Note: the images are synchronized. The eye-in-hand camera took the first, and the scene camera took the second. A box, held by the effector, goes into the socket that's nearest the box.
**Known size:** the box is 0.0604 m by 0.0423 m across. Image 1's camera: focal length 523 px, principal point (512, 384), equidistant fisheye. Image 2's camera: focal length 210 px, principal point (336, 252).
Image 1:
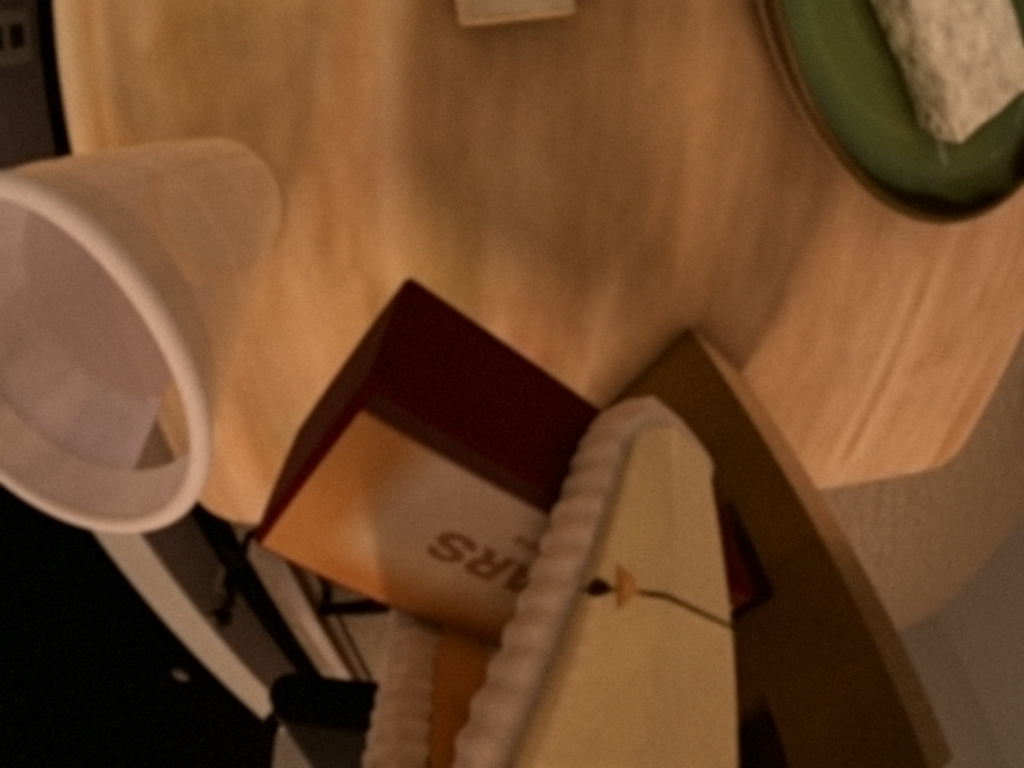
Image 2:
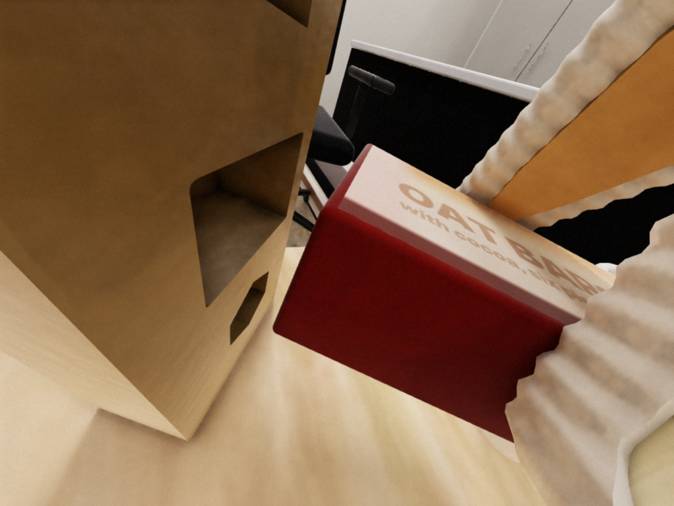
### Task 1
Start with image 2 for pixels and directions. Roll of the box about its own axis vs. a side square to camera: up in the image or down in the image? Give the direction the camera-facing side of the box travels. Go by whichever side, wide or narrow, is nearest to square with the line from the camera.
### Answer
down

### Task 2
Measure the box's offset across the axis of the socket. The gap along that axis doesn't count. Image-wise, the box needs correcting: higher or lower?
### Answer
Lower

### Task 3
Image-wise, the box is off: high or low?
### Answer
High

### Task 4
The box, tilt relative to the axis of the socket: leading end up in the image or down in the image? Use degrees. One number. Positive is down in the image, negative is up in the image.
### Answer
-4

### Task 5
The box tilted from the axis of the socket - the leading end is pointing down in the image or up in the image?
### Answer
up

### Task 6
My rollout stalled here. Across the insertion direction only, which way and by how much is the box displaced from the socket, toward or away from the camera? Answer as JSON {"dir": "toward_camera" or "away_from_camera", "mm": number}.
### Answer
{"dir": "toward_camera", "mm": 7.7}

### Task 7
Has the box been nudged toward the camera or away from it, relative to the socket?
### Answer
Toward it

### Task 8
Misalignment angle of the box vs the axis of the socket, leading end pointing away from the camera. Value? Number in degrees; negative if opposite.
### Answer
-1

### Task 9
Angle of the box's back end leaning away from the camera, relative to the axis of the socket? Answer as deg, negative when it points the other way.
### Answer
1
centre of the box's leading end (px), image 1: (661, 588)
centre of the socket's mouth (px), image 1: (686, 589)
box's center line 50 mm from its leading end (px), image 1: (549, 534)
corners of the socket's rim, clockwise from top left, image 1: (614, 582), (731, 498), (775, 595), (637, 675)
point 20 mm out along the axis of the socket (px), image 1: (653, 577)
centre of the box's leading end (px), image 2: (325, 222)
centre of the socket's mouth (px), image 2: (261, 208)
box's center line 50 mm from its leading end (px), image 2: (457, 289)
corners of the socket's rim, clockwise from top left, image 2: (188, 182), (304, 131), (286, 217), (206, 309)
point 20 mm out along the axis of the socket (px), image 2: (313, 230)
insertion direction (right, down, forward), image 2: [-0.92, -0.39, -0.04]
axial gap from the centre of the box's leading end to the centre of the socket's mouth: 23.7 mm
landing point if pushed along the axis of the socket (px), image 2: (257, 193)
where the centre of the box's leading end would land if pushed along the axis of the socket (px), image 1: (700, 602)
